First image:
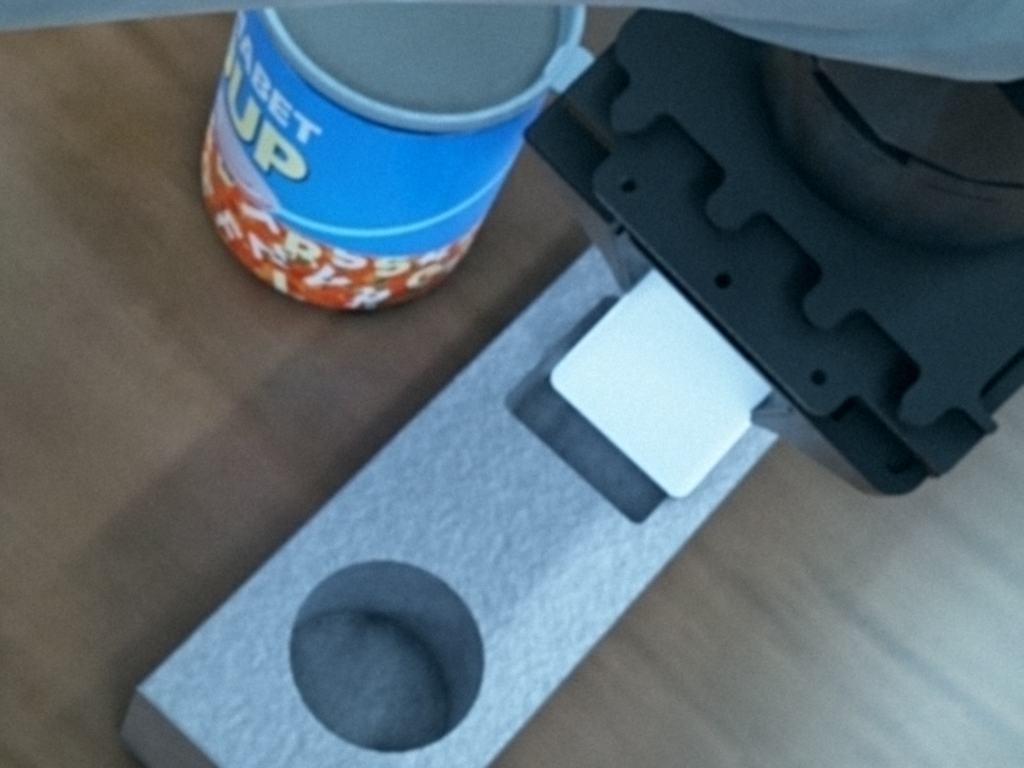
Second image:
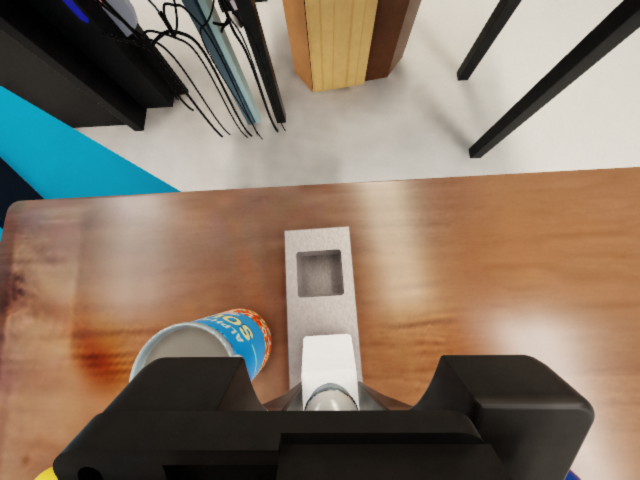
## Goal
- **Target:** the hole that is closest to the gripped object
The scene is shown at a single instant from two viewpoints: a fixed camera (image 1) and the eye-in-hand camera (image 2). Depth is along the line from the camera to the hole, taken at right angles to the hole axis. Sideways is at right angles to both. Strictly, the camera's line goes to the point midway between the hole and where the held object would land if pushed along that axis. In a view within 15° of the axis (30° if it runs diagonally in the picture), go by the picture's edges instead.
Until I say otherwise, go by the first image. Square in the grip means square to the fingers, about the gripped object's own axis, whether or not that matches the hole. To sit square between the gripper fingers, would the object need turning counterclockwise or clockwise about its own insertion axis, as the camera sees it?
Clockwise
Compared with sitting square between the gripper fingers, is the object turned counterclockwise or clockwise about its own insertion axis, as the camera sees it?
Counterclockwise
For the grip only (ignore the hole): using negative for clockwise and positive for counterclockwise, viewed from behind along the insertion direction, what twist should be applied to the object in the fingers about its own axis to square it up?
-3.1°
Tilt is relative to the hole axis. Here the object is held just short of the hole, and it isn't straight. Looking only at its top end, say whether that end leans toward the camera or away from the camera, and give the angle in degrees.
Toward the camera, 4.5°
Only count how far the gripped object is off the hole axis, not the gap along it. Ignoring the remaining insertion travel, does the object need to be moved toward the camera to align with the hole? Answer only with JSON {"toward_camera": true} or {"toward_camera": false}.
{"toward_camera": true}
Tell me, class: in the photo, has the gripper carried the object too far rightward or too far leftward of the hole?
It has carried it too far rightward.
